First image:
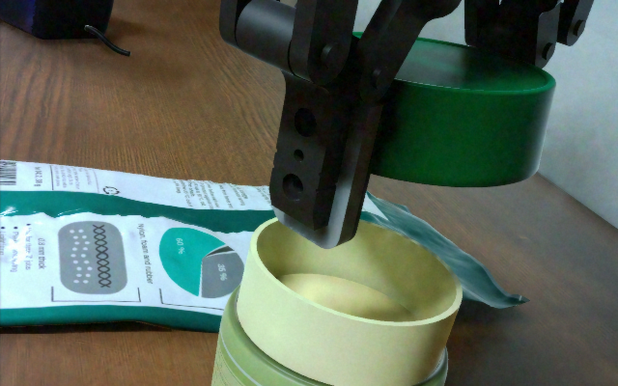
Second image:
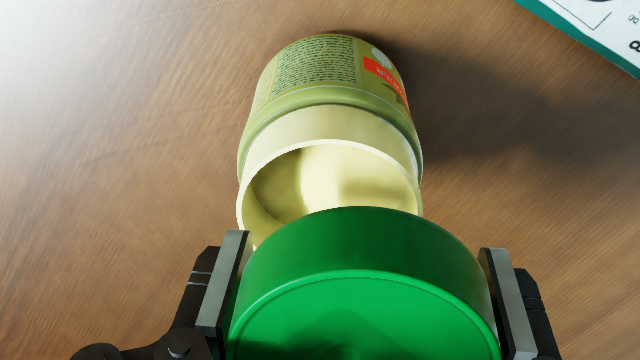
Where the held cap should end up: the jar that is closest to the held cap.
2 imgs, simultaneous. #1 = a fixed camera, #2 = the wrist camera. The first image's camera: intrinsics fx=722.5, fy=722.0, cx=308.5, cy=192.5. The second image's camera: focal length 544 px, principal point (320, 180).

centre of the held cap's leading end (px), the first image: (411, 139)
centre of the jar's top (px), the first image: (357, 262)
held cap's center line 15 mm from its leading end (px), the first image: (421, 86)
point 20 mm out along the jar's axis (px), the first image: (375, 199)
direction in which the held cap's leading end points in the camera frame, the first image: [-0.12, 0.92, 0.38]
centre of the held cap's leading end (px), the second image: (362, 306)
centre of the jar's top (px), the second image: (329, 217)
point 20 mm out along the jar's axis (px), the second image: (328, 261)
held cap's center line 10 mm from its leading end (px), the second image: (361, 334)
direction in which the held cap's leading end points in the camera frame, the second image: [0.08, -0.53, 0.84]
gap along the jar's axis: 0.0367 m
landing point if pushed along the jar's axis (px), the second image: (357, 218)
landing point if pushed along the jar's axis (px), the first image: (376, 255)

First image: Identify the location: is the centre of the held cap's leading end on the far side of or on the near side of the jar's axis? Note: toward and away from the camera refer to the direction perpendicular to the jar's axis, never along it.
far side

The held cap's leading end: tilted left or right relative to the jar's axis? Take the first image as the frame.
right

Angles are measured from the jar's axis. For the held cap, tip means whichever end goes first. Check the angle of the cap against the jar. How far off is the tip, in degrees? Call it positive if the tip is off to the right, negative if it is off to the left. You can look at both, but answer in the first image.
+6°
